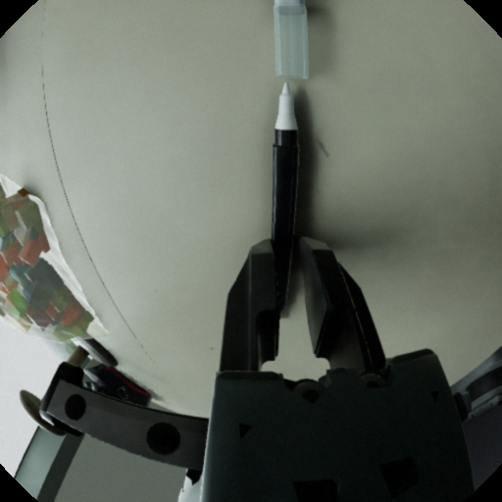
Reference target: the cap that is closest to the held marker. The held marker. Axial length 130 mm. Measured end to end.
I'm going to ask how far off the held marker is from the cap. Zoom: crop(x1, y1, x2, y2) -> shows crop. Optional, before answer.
crop(250, 50, 360, 160)
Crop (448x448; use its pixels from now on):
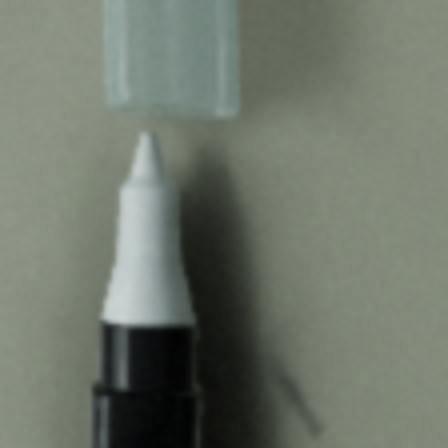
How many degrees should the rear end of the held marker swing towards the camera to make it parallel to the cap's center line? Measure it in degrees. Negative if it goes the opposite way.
0
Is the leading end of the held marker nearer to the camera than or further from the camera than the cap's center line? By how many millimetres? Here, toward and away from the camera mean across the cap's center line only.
Hard to tell from this view: somewhere between 1 mm nearer and 12 mm further. A closer look or another angle would help.
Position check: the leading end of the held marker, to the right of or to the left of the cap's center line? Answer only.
left
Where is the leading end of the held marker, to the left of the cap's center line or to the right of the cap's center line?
left
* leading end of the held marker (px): (148, 130)
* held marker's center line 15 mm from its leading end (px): (148, 295)
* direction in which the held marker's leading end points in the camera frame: [-0.03, -0.79, -0.61]
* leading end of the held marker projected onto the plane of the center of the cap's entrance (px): (148, 111)
